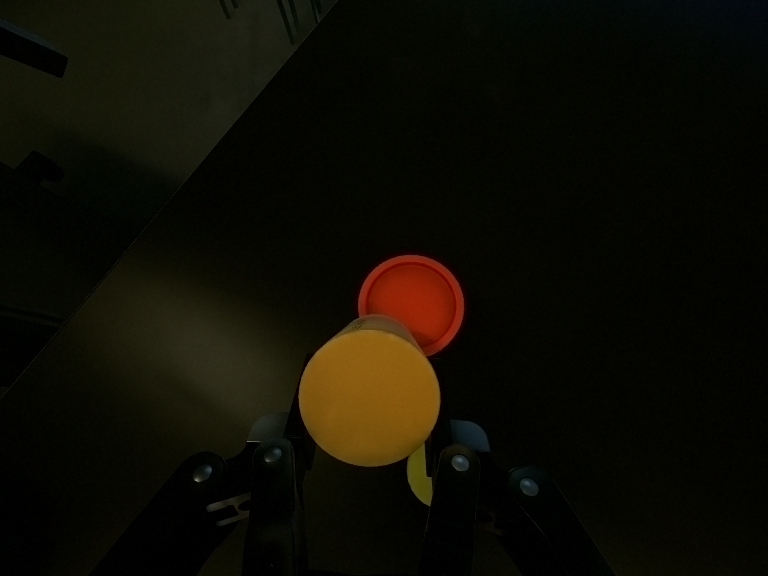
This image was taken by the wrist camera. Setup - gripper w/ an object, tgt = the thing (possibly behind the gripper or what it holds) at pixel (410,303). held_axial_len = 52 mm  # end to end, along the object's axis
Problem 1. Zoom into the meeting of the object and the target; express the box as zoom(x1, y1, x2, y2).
zoom(190, 190, 560, 560)
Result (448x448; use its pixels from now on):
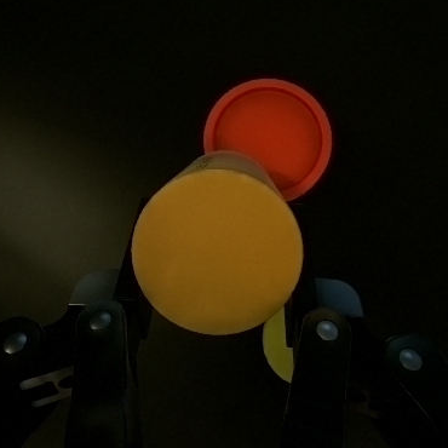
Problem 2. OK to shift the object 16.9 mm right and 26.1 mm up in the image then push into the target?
Not yet. Swing the object's upper end 24° up in the image, pivoting on its bottom. Then make that move, and slide it straight in.
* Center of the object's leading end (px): (225, 197)
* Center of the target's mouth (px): (267, 137)
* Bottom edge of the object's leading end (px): (225, 244)
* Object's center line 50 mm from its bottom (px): (217, 251)
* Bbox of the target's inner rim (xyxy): [212, 86, 322, 191]
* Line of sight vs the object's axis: 17°
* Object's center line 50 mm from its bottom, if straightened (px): (210, 174)
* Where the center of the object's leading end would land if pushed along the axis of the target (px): (226, 200)
